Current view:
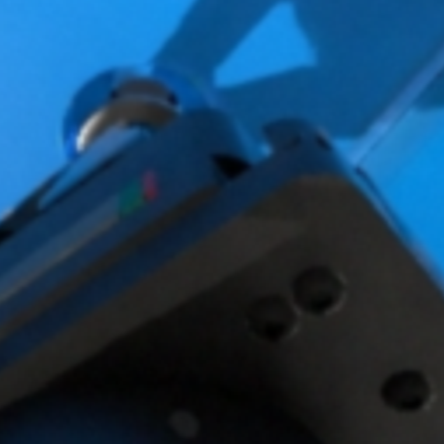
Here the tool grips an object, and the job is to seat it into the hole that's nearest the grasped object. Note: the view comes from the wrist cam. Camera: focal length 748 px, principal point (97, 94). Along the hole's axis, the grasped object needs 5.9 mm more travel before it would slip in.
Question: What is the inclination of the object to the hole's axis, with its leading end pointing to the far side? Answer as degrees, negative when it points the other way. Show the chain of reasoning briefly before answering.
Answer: Leading end at (138, 146)
10 mm back along its center line: (136, 169)
If it were straight, that would be at (135, 164)
The difference has a component of 4.5 px to the far side
At about 3.68 px/mm, that's 4.5 / 3.68 = 1.2 mm
Its rear end leans asin(1.2 / 10) = 7° that way, so its leading end points to the near side
Answer: -7
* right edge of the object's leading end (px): (197, 153)
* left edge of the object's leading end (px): (79, 138)
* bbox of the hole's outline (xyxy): [63, 65, 216, 203]
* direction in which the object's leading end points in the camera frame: [0.09, -0.50, 0.86]
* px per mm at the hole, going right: 3.9
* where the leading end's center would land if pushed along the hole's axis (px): (139, 135)
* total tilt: 7°
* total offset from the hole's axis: 0.5 mm
